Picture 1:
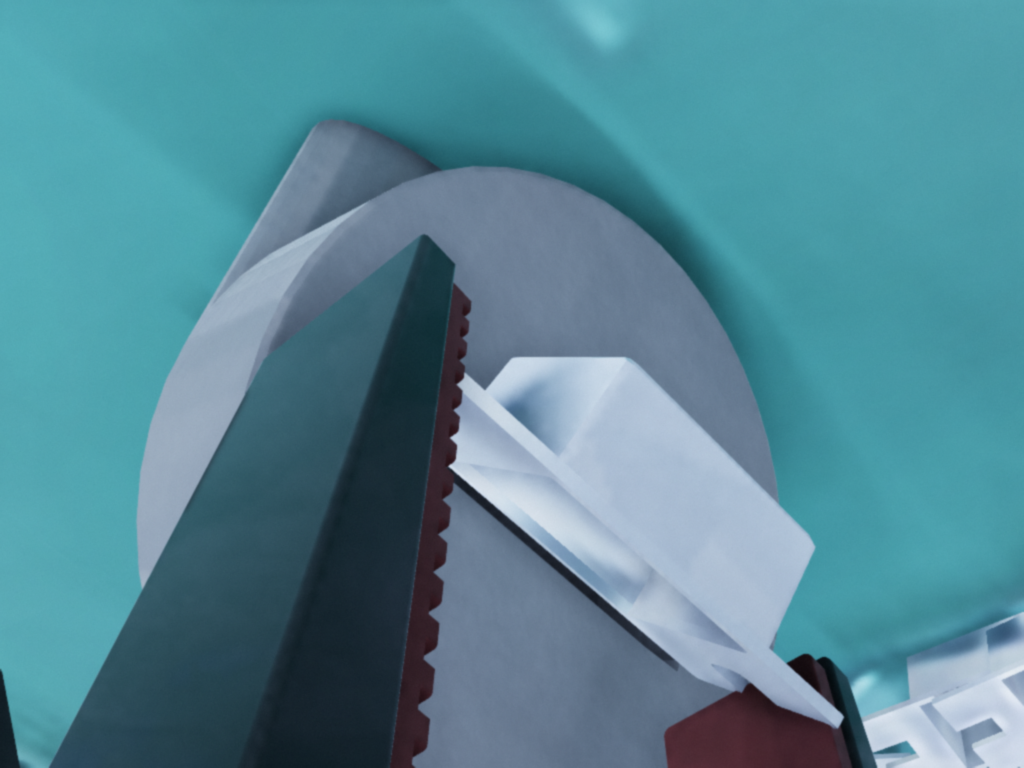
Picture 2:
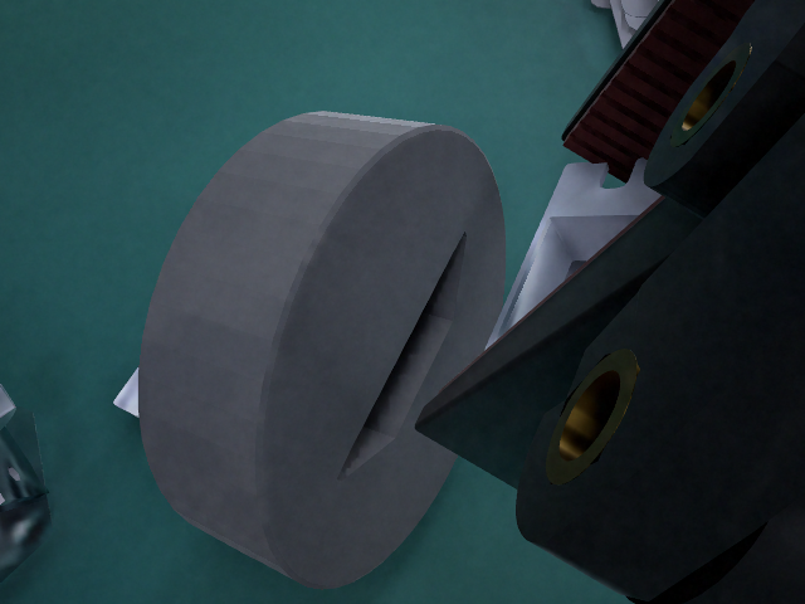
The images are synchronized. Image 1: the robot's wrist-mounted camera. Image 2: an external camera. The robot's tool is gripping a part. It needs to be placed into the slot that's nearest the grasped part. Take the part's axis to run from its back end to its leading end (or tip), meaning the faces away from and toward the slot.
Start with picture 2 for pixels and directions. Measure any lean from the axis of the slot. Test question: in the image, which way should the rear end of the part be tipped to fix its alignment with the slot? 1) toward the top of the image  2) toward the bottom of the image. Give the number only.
2
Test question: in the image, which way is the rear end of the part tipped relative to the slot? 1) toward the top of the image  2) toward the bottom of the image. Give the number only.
1
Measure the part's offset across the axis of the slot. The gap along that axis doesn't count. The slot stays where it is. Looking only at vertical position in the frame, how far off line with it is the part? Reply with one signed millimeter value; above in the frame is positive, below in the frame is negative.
+19 mm
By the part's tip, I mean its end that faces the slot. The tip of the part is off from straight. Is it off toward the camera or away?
away
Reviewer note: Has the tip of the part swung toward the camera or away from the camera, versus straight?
The tip has swung 11° away from the camera.
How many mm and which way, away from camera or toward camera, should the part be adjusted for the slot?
3 mm away from the camera.
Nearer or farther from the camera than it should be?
nearer
